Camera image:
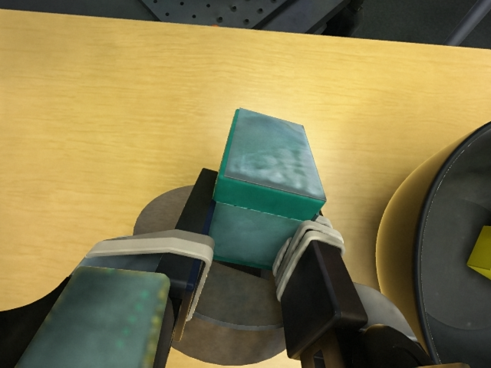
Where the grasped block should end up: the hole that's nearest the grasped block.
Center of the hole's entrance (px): (238, 229)
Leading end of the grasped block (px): (242, 220)
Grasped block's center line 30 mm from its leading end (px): (265, 163)
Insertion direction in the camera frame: [-0.28, 0.87, 0.41]
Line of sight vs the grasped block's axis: 40 degrees
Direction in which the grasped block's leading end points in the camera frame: [-0.25, 0.72, 0.65]
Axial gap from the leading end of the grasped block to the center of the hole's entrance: 6.4 mm
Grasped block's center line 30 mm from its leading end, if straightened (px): (265, 152)
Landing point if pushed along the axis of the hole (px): (238, 232)

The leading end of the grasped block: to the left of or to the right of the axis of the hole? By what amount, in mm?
Right, 0.4 mm

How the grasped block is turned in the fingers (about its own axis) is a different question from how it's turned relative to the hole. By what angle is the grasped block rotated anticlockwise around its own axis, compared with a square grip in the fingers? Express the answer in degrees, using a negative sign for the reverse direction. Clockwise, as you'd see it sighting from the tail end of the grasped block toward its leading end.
1

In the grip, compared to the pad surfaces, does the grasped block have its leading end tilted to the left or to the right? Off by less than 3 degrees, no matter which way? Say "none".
none

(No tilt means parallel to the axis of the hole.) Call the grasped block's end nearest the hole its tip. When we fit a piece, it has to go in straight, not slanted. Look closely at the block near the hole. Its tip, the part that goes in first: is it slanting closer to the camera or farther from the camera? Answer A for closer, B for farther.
B

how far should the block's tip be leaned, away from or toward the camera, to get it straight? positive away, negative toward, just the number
-16°

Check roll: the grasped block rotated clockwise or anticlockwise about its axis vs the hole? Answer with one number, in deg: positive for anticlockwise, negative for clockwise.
9

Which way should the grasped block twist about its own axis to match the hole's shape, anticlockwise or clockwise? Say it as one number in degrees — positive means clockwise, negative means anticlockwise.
9

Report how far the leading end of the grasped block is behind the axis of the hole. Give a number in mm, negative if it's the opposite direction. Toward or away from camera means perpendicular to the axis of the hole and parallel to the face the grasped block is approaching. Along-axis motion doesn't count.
-1.8
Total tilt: 16 degrees
